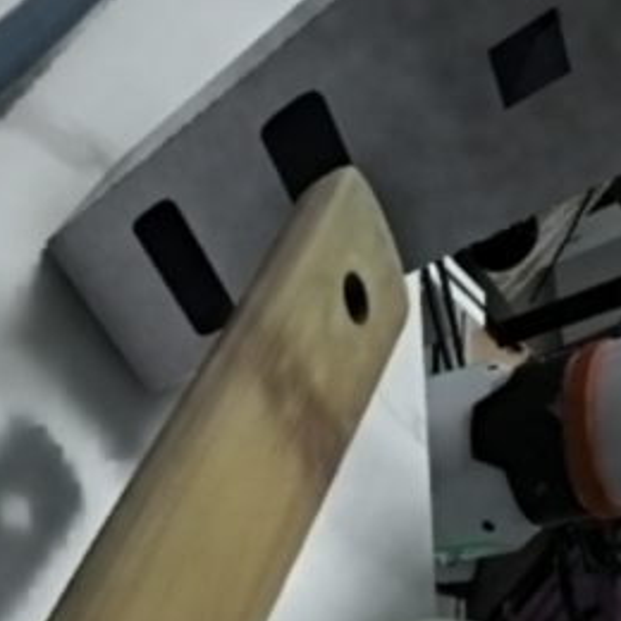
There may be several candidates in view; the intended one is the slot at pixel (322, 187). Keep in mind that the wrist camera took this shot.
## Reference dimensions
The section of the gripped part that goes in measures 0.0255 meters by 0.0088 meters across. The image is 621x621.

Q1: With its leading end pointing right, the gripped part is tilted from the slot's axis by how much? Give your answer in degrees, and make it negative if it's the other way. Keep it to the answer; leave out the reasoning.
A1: 0
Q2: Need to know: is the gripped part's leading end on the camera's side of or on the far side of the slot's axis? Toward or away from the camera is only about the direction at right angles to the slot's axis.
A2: camera's side
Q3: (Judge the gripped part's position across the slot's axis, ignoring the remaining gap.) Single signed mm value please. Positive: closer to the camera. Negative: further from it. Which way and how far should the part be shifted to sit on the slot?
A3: -7.1
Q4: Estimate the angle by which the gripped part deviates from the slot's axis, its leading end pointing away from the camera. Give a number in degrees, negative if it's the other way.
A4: 0
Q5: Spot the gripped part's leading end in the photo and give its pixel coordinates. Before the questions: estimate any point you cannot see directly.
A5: [364, 238]
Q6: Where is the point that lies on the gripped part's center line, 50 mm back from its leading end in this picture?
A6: [252, 447]
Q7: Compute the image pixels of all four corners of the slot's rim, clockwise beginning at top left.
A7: [255, 128], [317, 81], [387, 245], [327, 275]
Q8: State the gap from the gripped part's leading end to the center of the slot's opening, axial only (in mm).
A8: 19.2 mm
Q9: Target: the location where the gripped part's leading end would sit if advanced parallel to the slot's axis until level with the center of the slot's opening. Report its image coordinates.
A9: [397, 177]
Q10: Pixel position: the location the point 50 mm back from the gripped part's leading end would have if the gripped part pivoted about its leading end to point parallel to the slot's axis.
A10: [251, 446]
